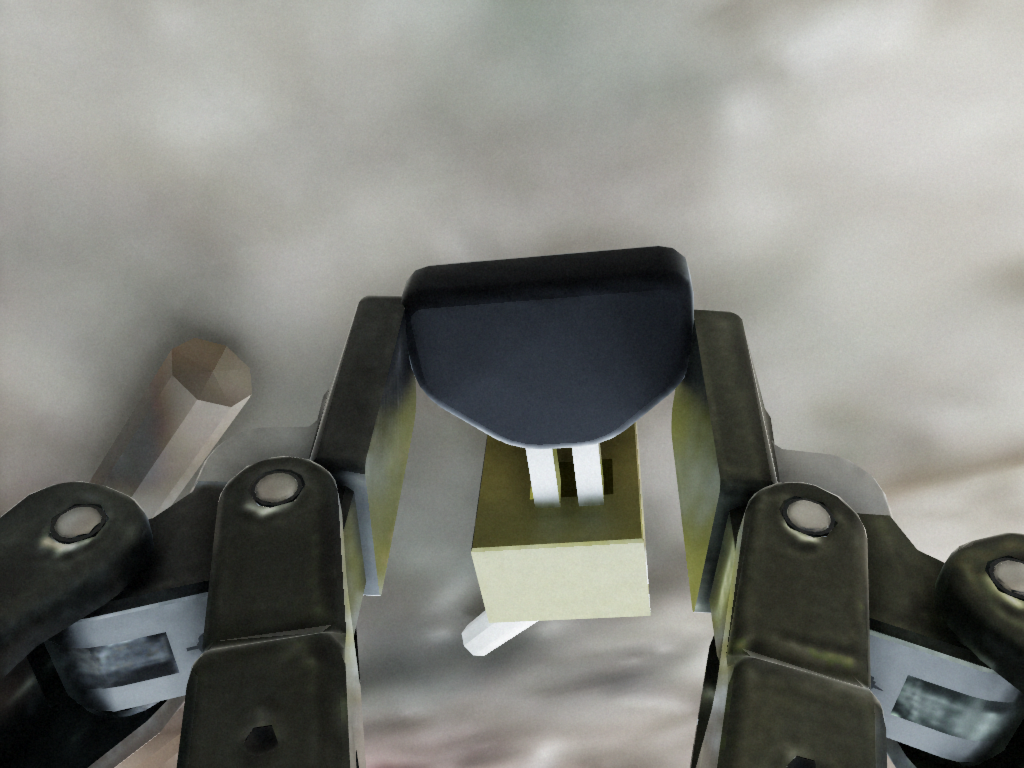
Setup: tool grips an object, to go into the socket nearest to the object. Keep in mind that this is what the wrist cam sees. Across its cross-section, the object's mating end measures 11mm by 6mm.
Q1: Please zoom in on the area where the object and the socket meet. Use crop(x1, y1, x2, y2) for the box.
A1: crop(450, 280, 830, 660)
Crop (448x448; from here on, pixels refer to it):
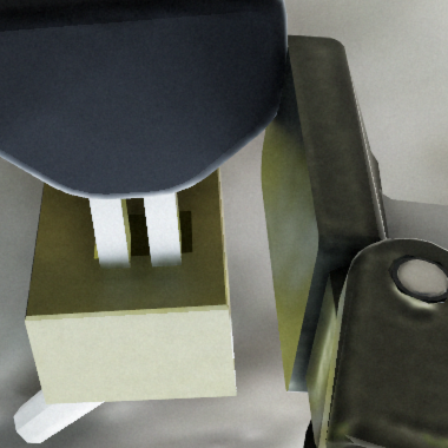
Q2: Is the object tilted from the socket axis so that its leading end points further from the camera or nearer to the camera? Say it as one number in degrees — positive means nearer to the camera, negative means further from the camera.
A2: 0
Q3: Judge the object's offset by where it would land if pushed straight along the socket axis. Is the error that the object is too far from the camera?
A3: No
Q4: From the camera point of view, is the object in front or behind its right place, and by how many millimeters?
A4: In front, 4.8 mm
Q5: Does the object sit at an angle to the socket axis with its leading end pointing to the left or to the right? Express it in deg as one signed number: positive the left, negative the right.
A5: 1
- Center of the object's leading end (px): (141, 251)
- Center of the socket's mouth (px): (143, 234)
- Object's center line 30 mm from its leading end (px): (118, 71)
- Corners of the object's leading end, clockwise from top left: (102, 239), (180, 234), (181, 265), (100, 269)
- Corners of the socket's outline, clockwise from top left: (97, 217), (191, 210), (192, 252), (94, 258)
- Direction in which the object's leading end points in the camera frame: [0.13, 0.80, 0.59]
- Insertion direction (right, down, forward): [0.15, 0.80, 0.58]
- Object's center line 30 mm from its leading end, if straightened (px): (113, 71)
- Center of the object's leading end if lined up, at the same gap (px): (142, 228)
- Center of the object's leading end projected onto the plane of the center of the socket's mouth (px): (142, 257)
